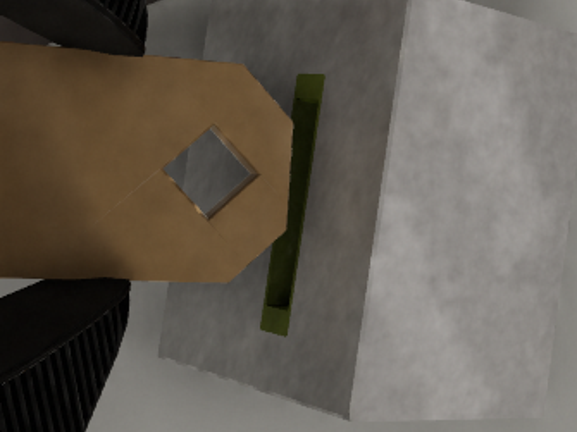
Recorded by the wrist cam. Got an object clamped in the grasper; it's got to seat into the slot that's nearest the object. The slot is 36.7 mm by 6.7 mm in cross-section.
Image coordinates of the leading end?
(286, 175)
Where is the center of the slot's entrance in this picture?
(292, 202)
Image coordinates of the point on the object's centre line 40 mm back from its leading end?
(31, 161)
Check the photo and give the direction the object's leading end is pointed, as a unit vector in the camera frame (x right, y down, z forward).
[0.90, 0.07, 0.43]
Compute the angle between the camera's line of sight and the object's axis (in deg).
76 degrees
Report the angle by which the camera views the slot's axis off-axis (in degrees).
55 degrees
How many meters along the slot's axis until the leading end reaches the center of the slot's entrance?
0.005 m
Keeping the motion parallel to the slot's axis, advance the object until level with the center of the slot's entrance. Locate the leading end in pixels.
(311, 179)
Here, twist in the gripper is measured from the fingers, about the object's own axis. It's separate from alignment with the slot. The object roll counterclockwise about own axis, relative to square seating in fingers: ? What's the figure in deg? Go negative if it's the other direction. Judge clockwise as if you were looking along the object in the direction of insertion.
1
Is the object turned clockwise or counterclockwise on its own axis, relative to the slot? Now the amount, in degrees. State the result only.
Counterclockwise, 2 degrees
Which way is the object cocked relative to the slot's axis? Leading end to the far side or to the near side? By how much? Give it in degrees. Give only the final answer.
Near side, 21 degrees
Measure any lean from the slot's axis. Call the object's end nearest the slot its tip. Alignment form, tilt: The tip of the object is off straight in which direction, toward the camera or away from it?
The tip is off straight by 21° toward the camera.
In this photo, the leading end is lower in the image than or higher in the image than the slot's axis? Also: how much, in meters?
Higher, 0.004 m
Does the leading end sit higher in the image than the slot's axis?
Yes
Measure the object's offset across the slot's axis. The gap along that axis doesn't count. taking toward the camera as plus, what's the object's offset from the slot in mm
+5 mm
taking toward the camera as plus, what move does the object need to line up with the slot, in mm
-5 mm
